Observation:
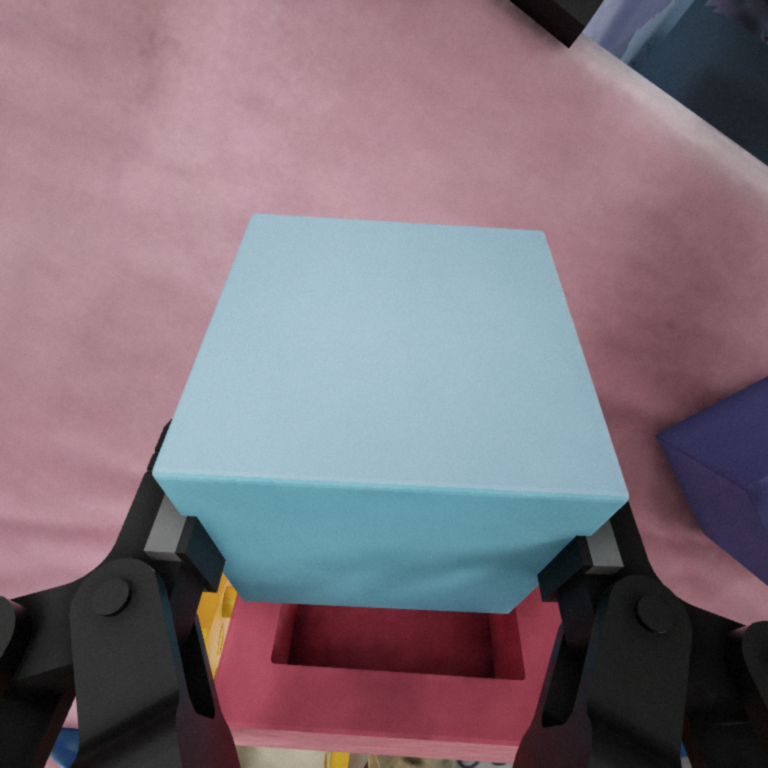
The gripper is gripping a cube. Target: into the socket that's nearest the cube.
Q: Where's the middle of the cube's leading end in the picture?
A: (381, 486)
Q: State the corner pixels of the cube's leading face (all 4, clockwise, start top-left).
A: (285, 392), (483, 402), (510, 615), (241, 602)
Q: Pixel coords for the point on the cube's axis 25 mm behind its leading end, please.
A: (385, 444)
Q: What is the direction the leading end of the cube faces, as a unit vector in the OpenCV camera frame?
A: [-0.05, 0.63, 0.78]
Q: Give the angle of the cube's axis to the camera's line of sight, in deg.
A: 26
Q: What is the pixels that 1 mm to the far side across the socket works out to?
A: 2.8
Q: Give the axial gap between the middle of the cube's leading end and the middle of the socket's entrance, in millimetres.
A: 27.1
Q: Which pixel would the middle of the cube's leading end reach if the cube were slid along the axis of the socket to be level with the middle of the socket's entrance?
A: (377, 528)
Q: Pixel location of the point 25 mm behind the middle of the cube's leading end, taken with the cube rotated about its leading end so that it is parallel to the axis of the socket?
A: (385, 437)
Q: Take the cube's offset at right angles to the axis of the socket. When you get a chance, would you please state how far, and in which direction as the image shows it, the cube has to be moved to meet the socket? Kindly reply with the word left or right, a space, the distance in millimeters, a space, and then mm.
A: right 9.0 mm
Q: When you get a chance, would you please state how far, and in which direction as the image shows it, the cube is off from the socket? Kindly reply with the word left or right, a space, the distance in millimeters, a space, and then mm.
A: left 9.0 mm
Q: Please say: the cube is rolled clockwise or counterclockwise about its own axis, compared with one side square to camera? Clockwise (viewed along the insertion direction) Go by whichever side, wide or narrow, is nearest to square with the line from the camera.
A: counterclockwise
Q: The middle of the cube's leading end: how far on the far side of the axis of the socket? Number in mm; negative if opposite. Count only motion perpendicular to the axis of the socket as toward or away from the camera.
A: 6.4
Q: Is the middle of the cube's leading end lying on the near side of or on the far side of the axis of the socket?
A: far side
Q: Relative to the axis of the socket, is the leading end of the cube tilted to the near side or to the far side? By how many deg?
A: 5° to the far side
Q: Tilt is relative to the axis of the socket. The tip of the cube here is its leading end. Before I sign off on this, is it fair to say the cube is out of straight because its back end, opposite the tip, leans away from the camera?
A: No
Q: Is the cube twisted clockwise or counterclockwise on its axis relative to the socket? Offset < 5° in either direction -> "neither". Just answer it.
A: neither
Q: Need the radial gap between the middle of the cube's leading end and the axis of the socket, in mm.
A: 11.1
